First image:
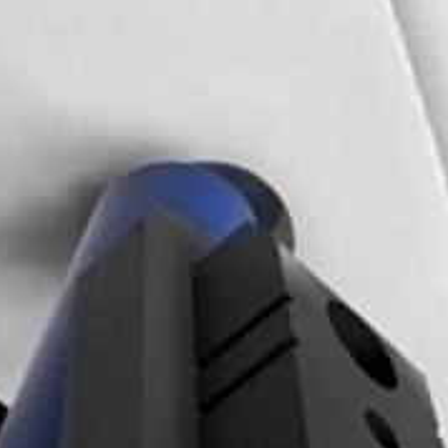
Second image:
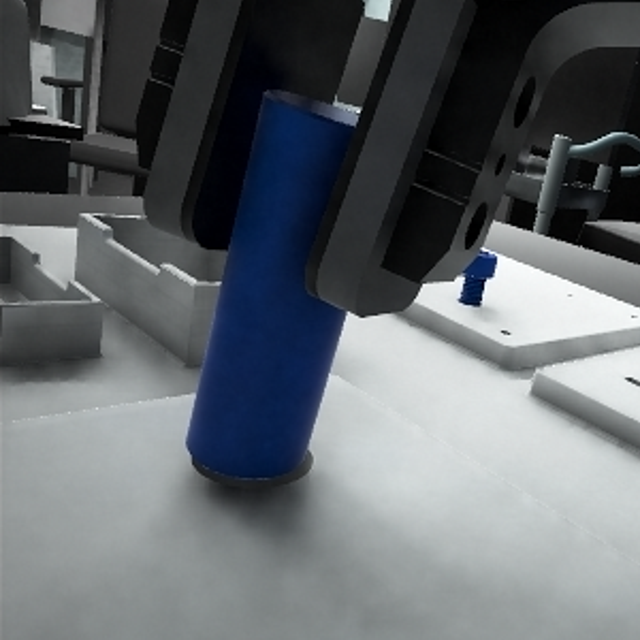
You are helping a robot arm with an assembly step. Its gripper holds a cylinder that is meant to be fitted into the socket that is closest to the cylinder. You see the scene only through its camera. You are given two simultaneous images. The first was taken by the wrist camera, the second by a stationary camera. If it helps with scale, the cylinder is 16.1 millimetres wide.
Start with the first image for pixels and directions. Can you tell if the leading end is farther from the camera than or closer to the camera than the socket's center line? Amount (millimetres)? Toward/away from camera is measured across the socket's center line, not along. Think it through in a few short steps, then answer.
The first image: leading end at (175, 239), socket at (207, 244)
The second image: leading end at (247, 447), socket at (254, 456)
Let g be the gap along the axis, d the offset away from the first image's camera, and s the offset to the right in the first image
s ≈ -3.1 mm
In the first image it looks -0.6 mm out along the axis: 0.37 g + 0.93 d + 0.03 s = -0.6
In the second image it looks 1.3 mm out along the axis: 0.87 g + 0.12 d + 0.48 s = 1.3
Solving: g = 3.5 mm, d = -1.9 mm
=> 1.9 mm closer
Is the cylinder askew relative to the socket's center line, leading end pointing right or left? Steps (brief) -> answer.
Leading end at (175, 239)
10 mm back along its center line: (161, 288)
If it were straight, that would be at (173, 281)
The difference has a component of 12.1 px left
At about 11.47 px/mm, that's 12.1 / 11.47 = 1.1 mm
Its tail end leans asin(1.1 / 10) = 6° that way, so its leading end points right
=> right
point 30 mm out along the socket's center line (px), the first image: (211, 392)
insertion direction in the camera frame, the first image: [0.10, -0.45, 0.89]
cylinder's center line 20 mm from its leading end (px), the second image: (279, 324)
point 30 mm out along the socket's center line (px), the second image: (282, 266)
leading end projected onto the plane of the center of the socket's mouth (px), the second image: (244, 468)
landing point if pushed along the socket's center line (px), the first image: (175, 226)
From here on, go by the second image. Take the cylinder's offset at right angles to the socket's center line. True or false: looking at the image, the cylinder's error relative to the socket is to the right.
False
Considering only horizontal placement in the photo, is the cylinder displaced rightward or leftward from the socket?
It's displaced leftward.
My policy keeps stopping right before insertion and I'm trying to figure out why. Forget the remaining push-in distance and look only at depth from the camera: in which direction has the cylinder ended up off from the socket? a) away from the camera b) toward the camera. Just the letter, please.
b
